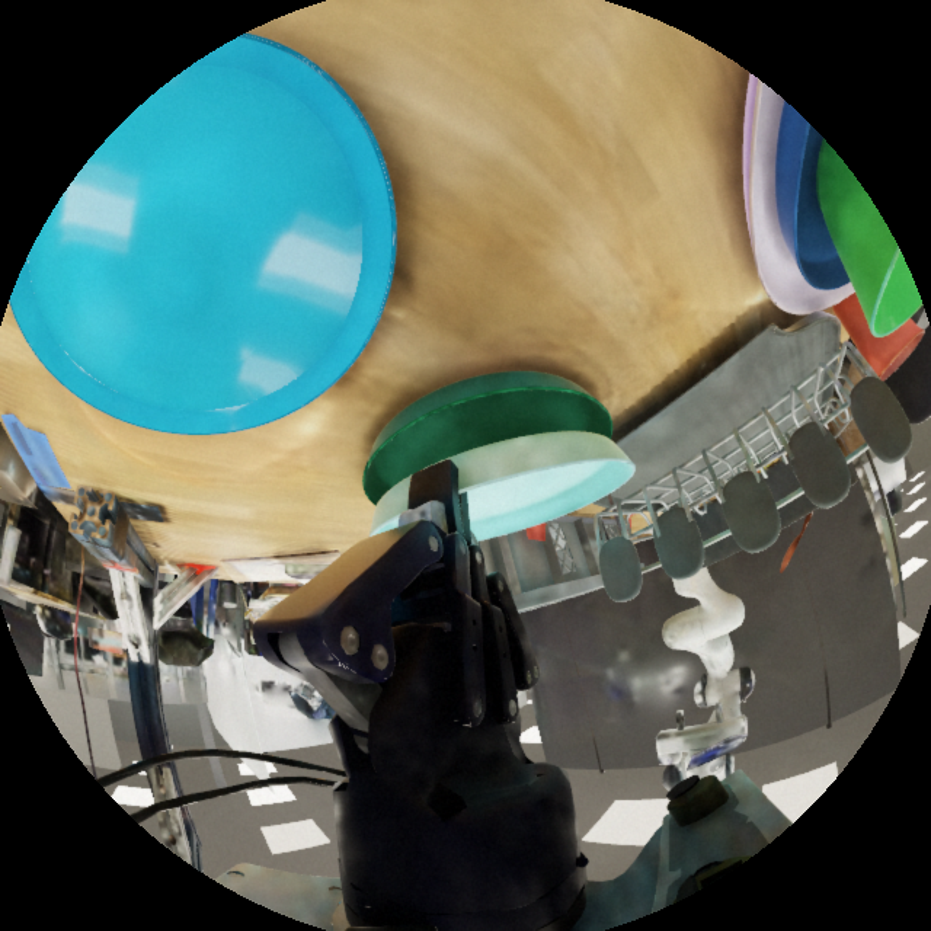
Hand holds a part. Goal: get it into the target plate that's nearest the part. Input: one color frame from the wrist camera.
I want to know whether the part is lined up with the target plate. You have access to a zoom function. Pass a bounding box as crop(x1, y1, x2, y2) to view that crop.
crop(220, 210, 710, 700)
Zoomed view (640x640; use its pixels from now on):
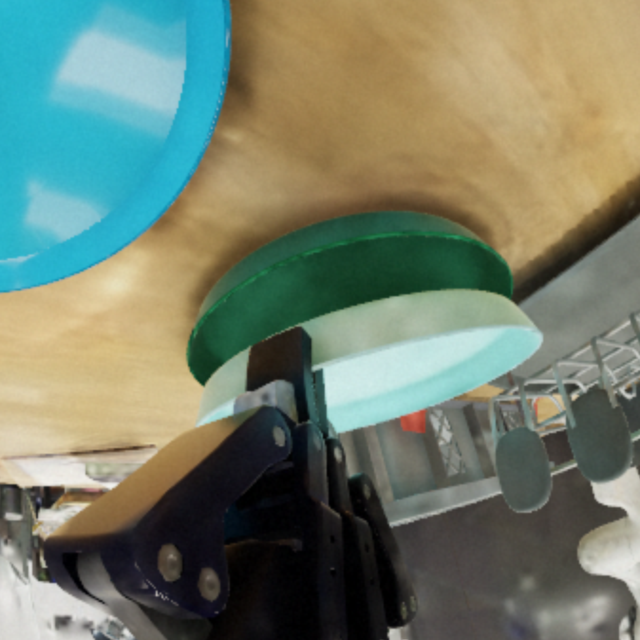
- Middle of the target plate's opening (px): (356, 344)
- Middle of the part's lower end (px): (362, 363)
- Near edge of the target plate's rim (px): (328, 248)
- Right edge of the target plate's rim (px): (506, 300)
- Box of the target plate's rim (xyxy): [191, 236, 509, 405]
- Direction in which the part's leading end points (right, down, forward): [-0.23, -0.91, 0.35]
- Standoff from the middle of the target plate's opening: 12.3 mm
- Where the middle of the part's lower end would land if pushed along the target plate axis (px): (357, 343)
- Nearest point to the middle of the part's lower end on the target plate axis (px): (362, 364)
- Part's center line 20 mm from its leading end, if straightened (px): (372, 397)
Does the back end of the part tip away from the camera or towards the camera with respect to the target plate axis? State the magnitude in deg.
Away, 6.7°
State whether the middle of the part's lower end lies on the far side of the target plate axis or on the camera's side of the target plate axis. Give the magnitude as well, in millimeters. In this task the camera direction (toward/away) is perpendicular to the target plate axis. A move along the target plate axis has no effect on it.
Hard to tell from this view: probably between 5.0 mm to the camera's side and 6.0 mm to the far side. I'd look again from closer, or from another side.
